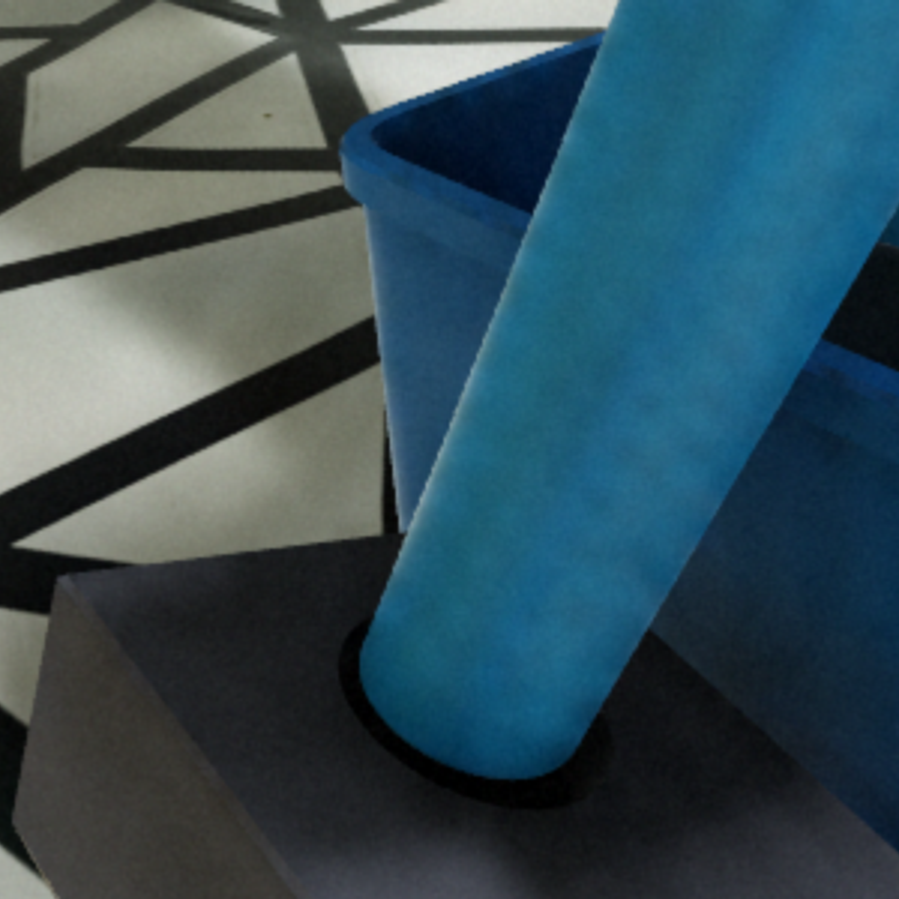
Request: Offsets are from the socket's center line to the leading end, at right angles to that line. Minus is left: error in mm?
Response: -1 mm
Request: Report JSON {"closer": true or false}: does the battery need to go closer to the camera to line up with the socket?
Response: {"closer": false}
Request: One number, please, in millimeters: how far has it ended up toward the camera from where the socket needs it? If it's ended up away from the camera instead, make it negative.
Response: +2 mm
